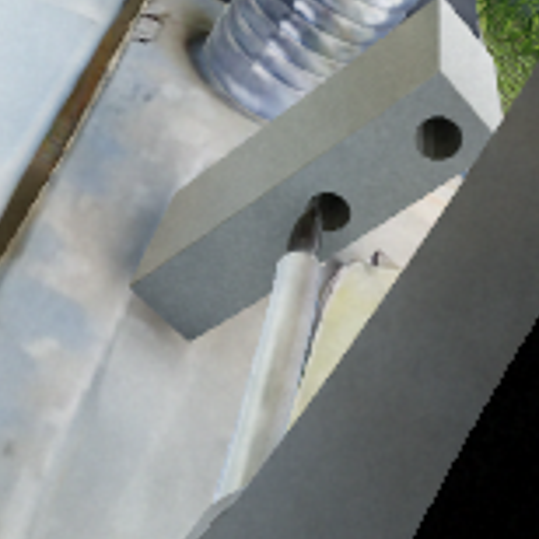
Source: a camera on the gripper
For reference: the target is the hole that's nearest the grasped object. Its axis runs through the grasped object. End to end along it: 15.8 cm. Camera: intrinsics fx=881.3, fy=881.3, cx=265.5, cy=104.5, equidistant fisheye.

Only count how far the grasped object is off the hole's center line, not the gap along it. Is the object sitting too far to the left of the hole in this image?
Yes
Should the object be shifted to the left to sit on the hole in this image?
No
